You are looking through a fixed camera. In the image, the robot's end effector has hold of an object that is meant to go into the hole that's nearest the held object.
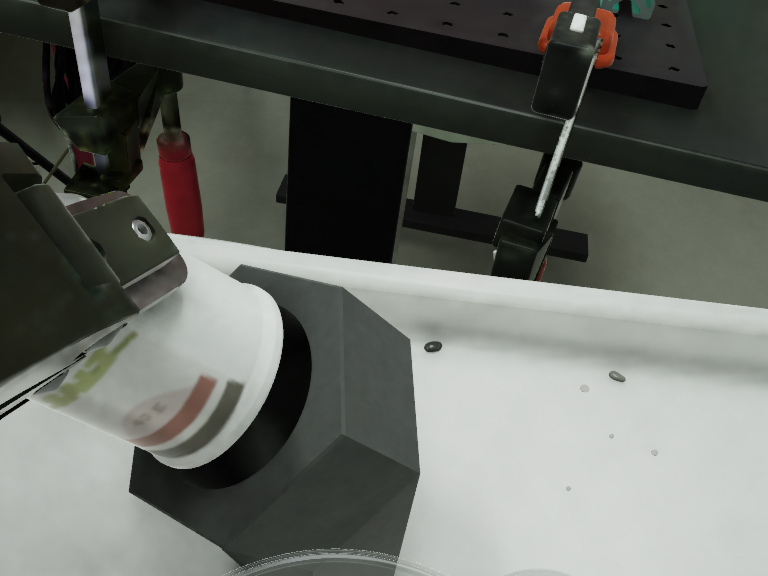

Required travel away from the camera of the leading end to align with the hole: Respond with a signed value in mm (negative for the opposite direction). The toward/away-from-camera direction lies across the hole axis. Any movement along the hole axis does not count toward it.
-2.7
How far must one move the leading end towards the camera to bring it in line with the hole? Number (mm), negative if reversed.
2.7
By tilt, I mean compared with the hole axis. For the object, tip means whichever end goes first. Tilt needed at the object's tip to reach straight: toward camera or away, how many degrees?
Away, 10°
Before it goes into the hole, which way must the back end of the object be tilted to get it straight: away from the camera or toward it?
The back end must be tilted 10° toward the camera.
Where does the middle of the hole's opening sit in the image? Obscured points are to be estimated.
(231, 390)
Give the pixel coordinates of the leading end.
(216, 375)
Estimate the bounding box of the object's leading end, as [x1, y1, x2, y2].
[154, 288, 286, 470]
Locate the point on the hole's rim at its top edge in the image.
(277, 304)
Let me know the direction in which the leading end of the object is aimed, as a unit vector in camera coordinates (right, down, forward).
[0.63, 0.45, 0.63]
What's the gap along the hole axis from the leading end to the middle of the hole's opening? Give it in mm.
3.9 mm
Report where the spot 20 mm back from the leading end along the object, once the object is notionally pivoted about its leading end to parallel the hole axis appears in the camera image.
(152, 343)
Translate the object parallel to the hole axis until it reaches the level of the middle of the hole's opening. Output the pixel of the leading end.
(228, 380)
